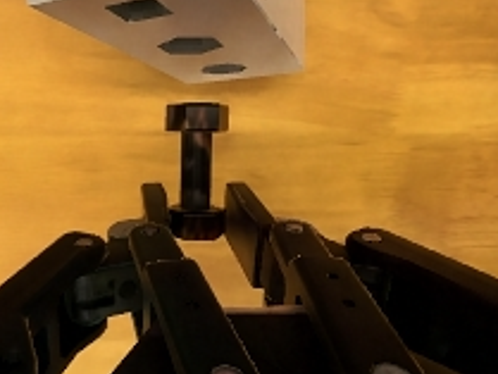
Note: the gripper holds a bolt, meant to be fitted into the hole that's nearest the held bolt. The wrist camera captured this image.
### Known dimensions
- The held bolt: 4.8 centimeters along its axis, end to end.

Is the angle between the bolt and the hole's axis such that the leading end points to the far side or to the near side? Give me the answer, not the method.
Near side
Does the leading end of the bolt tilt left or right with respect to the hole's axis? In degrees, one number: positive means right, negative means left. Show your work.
Leading end at [197, 102]
30 mm back along its center line: [195, 185]
If it were straight, that would be at [197, 186]
The difference has a component of 2.0 px left
At about 2.82 px/mm, that's 2.0 / 2.82 = 0.7 mm
Its back end leans asin(0.7 / 30) = 1° that way, so its leading end points right
Answer: +1
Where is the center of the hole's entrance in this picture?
[190, 46]
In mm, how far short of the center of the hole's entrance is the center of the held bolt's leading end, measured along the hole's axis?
18.7 mm
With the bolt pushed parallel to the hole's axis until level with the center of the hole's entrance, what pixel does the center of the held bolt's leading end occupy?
[197, 51]
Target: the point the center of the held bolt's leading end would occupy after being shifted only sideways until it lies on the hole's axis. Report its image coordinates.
[190, 99]
